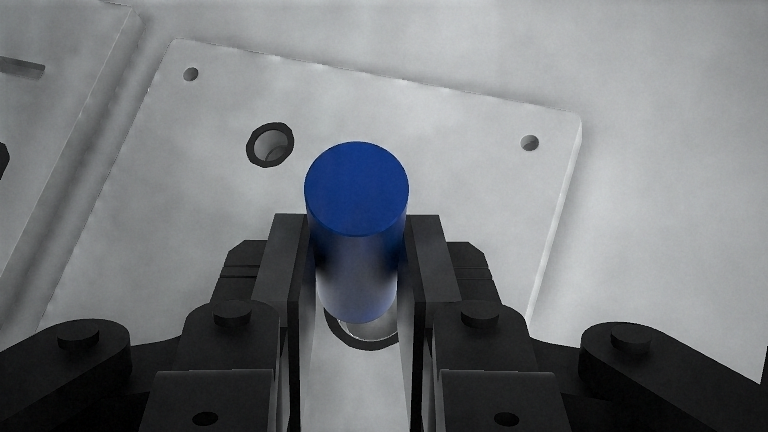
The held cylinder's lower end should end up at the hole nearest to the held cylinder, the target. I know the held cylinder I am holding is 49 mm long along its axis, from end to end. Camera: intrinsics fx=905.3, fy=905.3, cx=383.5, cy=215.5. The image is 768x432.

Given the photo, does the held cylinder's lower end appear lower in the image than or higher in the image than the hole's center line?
lower

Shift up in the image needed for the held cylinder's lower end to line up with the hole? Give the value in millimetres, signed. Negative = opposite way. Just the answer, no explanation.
1.9

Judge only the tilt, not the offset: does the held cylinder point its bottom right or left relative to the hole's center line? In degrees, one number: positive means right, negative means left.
-13

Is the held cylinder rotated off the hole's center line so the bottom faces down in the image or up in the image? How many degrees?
up, 1°

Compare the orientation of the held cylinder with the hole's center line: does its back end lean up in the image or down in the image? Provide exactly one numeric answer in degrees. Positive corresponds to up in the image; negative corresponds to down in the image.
-1
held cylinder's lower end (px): [357, 286]
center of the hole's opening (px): [373, 302]
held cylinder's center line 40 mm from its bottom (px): [356, 210]
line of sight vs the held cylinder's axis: 18°
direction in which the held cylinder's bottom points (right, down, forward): [-0.03, 0.38, 0.93]
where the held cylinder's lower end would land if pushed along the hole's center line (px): [375, 311]
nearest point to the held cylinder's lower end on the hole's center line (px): [354, 277]
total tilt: 14°
